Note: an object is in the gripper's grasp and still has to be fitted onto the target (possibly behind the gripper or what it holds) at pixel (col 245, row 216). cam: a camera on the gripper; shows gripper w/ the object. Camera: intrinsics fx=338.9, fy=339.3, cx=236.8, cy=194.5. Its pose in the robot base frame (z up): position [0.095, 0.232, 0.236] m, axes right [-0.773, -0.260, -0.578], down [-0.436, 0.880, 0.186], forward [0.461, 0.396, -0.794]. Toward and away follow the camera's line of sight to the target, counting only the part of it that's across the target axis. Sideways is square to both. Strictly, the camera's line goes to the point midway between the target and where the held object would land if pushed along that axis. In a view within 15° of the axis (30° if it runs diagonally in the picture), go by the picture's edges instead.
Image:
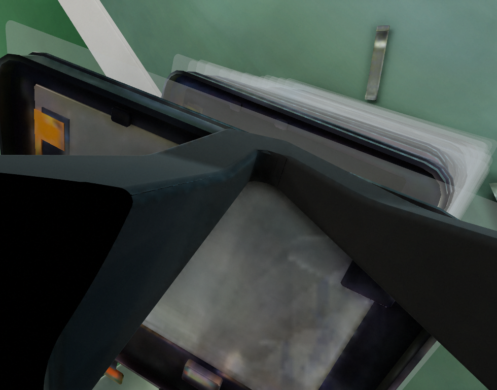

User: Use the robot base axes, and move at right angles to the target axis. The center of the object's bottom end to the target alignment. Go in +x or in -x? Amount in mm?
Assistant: +x, 8.1 mm

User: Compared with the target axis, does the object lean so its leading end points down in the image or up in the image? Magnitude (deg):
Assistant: up, 14°

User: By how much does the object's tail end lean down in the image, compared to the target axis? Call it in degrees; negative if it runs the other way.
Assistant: 14

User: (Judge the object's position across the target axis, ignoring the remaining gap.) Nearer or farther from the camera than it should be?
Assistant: nearer

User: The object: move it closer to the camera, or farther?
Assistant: Farther

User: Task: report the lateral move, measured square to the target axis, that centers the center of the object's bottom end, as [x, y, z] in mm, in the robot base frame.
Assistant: [8.1, 0.0, 0.0]

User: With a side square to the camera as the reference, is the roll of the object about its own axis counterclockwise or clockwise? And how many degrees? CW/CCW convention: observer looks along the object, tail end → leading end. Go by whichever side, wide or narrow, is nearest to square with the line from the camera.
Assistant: counterclockwise, 24°

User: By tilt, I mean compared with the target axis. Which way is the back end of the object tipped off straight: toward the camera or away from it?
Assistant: The back end is tipped toward the camera.

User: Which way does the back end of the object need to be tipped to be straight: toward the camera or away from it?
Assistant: The back end needs to be tipped away from the camera.

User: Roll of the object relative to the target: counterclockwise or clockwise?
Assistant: clockwise

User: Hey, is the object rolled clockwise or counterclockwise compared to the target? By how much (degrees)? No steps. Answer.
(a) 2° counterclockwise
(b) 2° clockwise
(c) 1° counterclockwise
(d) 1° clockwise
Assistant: b

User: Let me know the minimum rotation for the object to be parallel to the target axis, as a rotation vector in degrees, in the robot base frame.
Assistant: [5, 14, 0]

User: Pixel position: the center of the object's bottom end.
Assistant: (180, 266)

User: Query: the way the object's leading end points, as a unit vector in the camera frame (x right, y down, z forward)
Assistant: [0.39, -0.37, 0.84]

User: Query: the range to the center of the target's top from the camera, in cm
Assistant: 13.9 cm

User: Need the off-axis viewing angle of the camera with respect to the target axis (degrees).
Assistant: 37°

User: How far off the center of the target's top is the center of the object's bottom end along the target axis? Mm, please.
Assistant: 45.6 mm

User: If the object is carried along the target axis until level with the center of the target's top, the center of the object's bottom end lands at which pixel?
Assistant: (261, 226)

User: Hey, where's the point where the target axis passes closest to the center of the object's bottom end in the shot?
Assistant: (161, 252)

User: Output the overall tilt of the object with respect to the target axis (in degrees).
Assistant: 15°
